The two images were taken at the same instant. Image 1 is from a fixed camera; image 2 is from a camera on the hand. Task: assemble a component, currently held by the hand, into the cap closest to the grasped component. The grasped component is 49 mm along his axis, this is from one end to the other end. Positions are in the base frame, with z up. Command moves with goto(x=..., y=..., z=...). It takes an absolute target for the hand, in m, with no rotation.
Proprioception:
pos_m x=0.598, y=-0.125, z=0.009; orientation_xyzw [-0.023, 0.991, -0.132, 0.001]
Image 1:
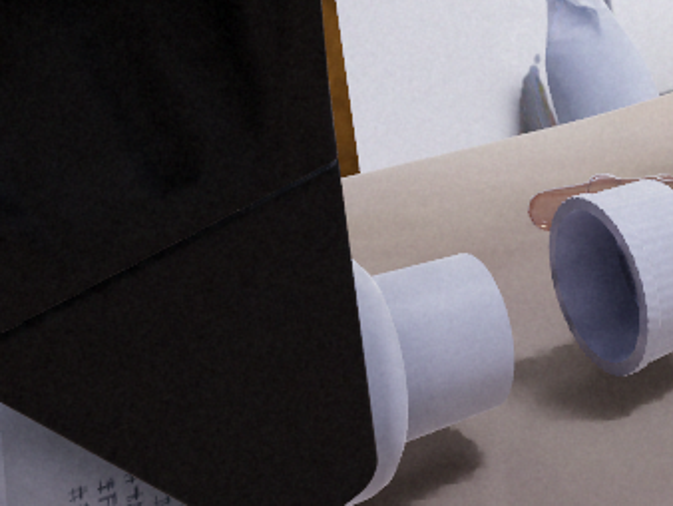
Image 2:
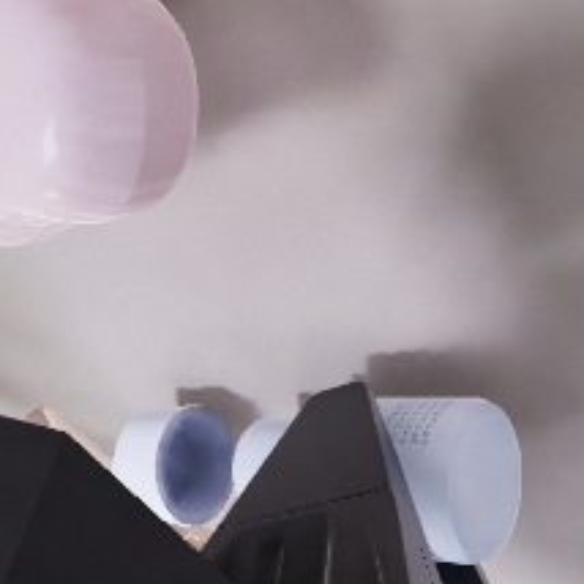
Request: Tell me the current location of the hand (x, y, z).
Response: x=0.598, y=-0.125, z=0.009
